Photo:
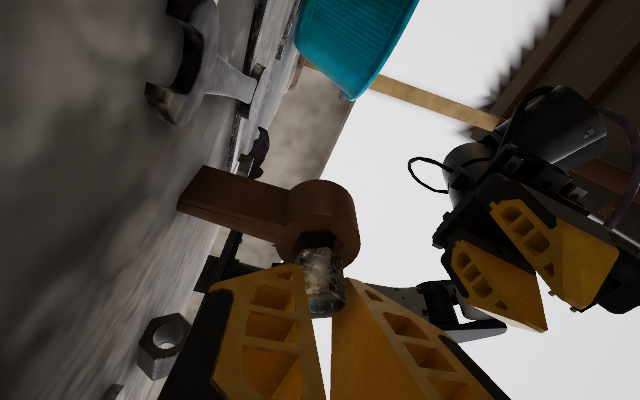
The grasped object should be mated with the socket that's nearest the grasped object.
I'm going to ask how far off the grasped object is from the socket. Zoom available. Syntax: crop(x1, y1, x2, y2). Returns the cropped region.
crop(260, 200, 380, 320)
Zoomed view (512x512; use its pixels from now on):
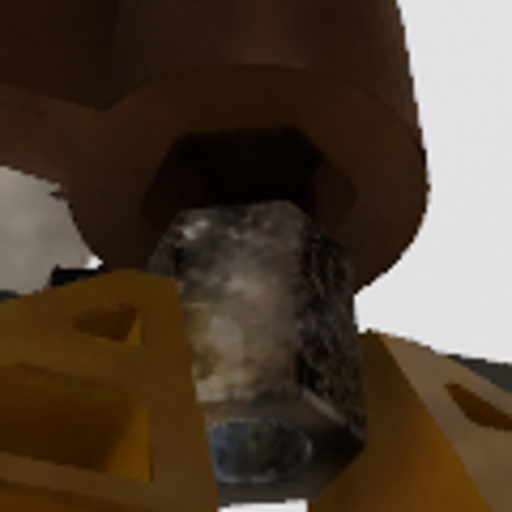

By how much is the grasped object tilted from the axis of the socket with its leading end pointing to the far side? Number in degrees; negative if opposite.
-4

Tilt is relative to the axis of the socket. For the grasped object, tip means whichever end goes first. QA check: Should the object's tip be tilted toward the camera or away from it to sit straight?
The tip should be tilted 4° away from the camera.

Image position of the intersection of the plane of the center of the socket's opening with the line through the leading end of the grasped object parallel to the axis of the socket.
[246, 245]

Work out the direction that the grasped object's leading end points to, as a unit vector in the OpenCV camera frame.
[-0.02, -0.64, 0.77]

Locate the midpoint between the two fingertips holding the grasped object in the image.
[242, 341]

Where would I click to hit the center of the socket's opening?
[248, 202]

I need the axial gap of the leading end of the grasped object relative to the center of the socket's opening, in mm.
3 mm

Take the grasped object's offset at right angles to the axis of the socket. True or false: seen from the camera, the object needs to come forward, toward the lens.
True

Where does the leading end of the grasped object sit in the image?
[246, 265]

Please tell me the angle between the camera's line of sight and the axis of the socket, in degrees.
46 degrees

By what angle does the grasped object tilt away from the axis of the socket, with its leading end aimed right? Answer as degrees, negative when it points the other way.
-1
